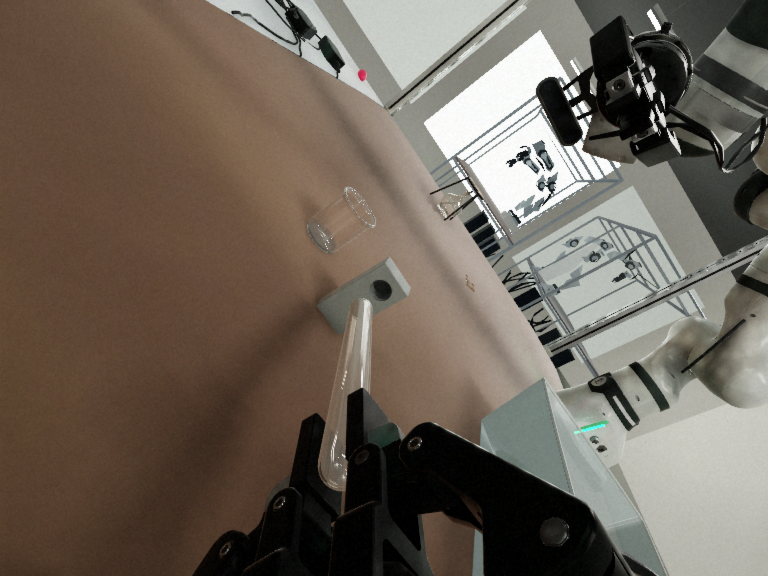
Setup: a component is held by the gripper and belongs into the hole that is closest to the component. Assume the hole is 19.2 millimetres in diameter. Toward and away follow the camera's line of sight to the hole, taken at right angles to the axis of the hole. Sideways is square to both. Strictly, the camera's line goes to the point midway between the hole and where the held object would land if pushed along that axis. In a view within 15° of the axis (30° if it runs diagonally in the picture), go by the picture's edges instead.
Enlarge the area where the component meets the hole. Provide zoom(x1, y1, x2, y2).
zoom(320, 250, 430, 360)
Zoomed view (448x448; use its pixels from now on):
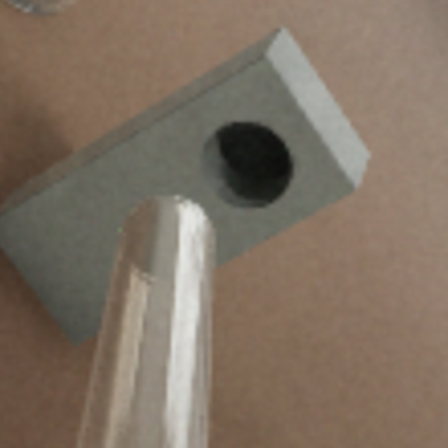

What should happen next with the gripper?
Tilt the component's tail end 8° left and 10° away from the camera, pivoting on its leading end. Move the component 6 mm right and 7 mm towards the camera. Then push it straight in.

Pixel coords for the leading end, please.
(166, 239)

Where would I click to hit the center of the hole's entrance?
(246, 165)

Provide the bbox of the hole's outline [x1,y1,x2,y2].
[201, 121, 292, 208]

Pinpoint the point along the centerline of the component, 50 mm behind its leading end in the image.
(155, 341)

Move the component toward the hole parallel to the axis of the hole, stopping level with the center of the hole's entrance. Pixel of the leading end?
(203, 177)
